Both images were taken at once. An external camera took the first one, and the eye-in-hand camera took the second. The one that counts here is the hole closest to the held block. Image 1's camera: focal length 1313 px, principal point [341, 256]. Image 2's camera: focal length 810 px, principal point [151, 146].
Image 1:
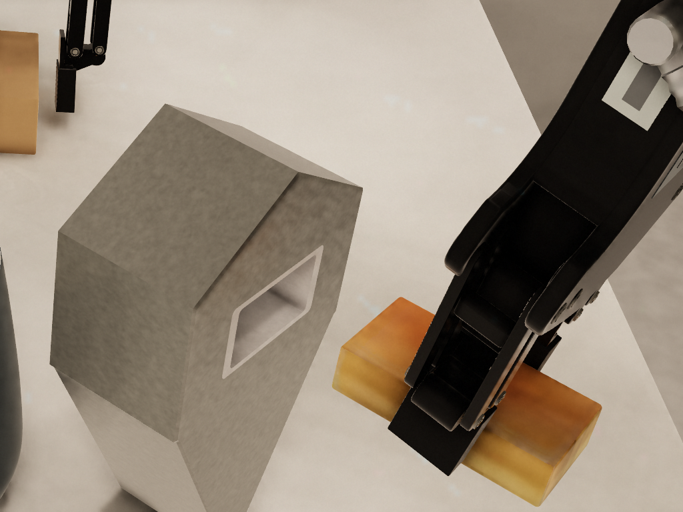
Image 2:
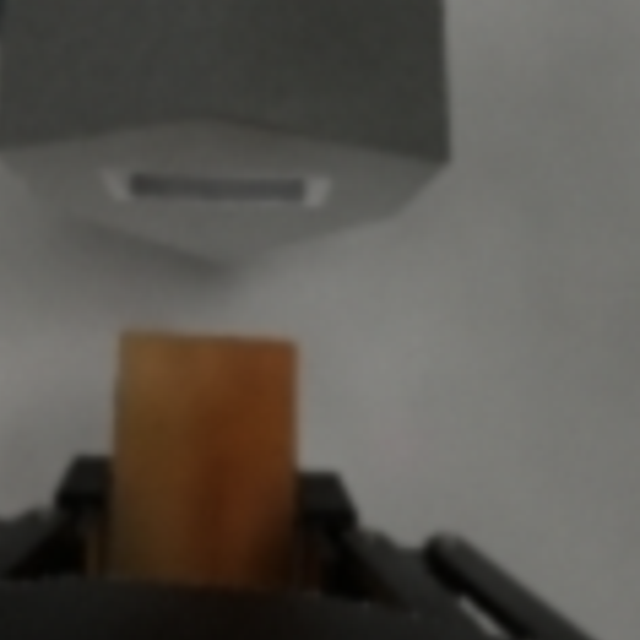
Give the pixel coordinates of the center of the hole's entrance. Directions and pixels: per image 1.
[274, 310]

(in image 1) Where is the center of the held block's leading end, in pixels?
[365, 340]

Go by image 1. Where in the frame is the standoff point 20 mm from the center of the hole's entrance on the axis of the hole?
[336, 345]

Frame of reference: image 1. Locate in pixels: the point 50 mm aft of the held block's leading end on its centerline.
[538, 437]

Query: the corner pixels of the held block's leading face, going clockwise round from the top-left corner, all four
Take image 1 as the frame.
[339, 345], [400, 293], [389, 335], [329, 388]

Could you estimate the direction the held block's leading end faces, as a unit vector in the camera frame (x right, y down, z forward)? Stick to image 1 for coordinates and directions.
[-0.82, -0.44, 0.35]

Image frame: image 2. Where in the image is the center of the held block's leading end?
[208, 337]

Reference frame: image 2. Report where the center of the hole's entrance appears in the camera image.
[215, 189]

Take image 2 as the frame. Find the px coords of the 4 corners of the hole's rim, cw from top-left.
[116, 173], [314, 179], [304, 203], [129, 197]

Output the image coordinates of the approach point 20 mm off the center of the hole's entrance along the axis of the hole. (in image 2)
[211, 296]

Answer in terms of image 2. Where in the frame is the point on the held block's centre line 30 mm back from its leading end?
[202, 527]

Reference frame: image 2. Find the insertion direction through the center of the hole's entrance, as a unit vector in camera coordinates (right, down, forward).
[0.05, -0.96, 0.28]

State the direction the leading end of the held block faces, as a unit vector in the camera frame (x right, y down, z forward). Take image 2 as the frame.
[0.05, -0.96, 0.27]

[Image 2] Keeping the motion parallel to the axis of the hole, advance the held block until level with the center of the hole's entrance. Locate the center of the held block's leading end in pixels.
[213, 180]

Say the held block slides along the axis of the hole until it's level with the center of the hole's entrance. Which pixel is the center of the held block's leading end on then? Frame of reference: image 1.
[277, 291]

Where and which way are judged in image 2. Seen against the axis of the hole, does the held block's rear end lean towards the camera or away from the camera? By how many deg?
Away, 0.3 degrees

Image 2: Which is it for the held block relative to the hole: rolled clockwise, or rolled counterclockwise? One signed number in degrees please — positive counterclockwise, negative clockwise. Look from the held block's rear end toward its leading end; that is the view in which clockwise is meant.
-0.4

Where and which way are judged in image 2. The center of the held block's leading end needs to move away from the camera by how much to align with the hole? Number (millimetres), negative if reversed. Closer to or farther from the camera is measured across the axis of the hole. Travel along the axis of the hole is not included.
6.5

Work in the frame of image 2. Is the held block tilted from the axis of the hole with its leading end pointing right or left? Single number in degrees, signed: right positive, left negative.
-0.1

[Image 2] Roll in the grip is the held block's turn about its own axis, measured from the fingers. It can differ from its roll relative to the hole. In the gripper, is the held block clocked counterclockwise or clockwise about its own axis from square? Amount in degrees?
Counterclockwise, 1.2 degrees
